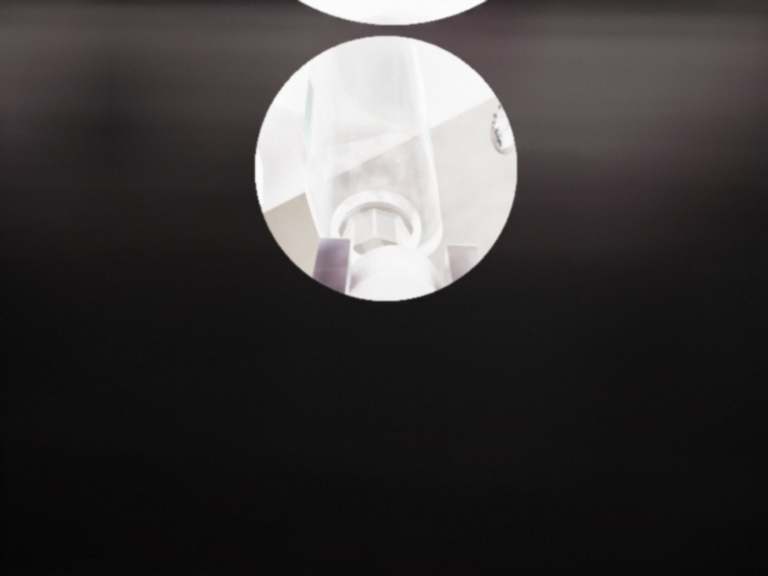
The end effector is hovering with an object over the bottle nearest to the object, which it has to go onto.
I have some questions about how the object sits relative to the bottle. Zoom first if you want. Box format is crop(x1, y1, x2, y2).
crop(280, 180, 510, 410)
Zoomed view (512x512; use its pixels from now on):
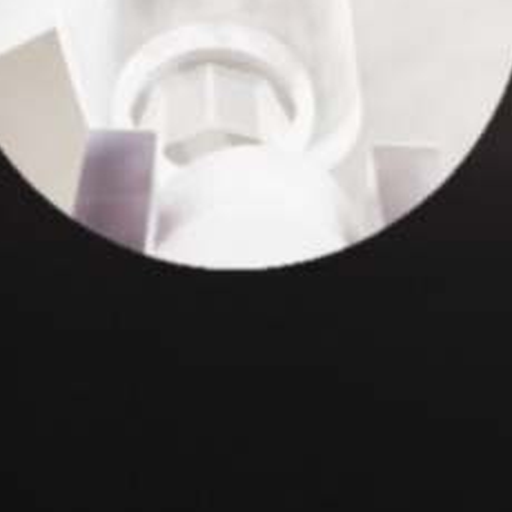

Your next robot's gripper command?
Tilt the object's tail end 18.9° away from the camera, pivoting on its leading end. Shift the object 3.7 mm left and 6.0 mm away from the camera. Then push it straight on.

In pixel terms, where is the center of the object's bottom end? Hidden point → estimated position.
(251, 249)

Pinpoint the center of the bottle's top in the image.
(215, 181)

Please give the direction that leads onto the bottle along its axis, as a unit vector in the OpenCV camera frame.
[-0.02, -0.63, 0.77]

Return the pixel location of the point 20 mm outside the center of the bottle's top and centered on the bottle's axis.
(218, 295)

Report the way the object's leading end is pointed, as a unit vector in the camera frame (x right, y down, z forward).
[0.00, -0.35, 0.94]

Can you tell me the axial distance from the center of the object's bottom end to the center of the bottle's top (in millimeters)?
19.8

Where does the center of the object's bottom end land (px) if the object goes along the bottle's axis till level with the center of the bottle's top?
(245, 137)
